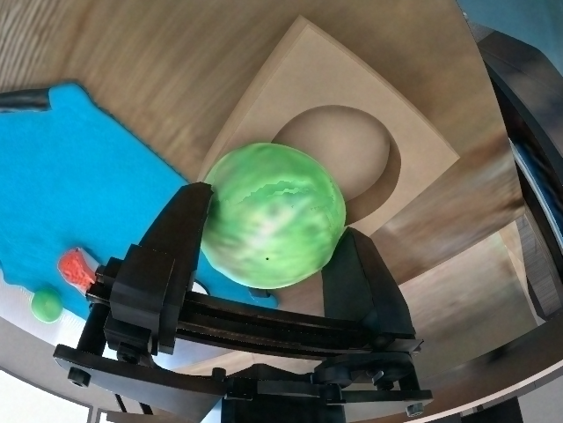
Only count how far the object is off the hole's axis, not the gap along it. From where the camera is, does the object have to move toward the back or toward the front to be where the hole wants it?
front
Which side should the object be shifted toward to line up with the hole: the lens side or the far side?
the lens side
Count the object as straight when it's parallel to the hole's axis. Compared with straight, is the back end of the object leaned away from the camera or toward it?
Toward the camera
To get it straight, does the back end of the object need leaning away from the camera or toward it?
Away from the camera
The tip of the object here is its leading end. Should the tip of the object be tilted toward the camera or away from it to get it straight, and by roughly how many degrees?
Toward the camera, 9°
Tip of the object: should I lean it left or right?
Right.
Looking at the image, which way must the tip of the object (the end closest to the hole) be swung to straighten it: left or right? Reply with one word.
right
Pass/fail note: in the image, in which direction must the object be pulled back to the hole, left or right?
Right
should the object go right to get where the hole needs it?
yes
